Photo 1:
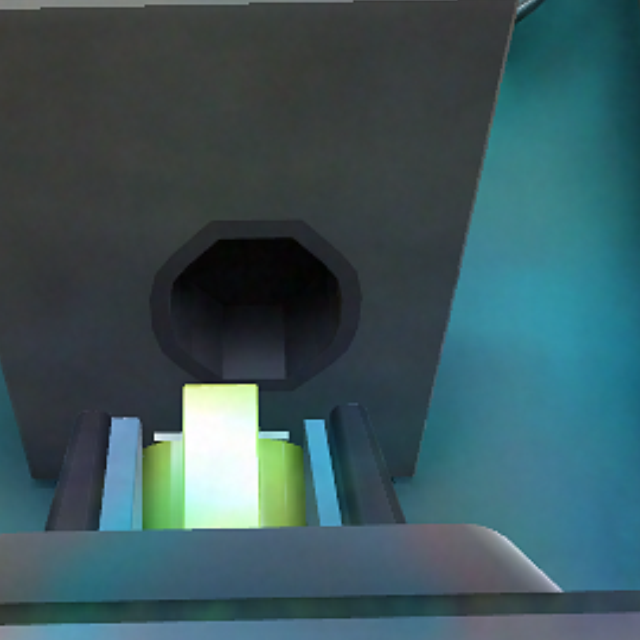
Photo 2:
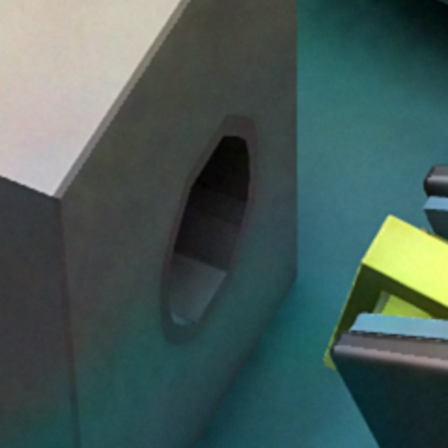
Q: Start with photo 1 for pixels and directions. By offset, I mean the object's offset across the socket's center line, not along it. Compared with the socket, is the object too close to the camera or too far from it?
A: Too close

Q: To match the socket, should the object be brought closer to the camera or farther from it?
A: Farther

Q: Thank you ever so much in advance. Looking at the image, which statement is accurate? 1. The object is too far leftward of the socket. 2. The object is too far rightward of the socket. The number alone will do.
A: 1

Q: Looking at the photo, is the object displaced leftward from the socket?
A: Yes

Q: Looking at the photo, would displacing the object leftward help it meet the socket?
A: No

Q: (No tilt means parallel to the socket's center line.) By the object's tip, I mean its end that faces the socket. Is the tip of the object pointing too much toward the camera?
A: Yes

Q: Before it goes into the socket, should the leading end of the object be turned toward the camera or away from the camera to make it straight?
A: away
